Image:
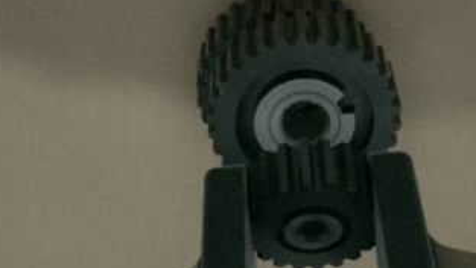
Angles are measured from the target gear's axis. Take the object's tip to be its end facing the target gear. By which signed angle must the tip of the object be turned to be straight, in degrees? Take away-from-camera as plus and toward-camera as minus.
+18.6°

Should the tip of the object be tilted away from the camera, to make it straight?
Yes

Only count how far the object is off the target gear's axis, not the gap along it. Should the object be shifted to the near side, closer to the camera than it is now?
Yes

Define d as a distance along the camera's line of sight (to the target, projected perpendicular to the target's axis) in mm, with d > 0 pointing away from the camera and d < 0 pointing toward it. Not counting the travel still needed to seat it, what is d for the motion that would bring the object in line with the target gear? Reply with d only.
-3.4
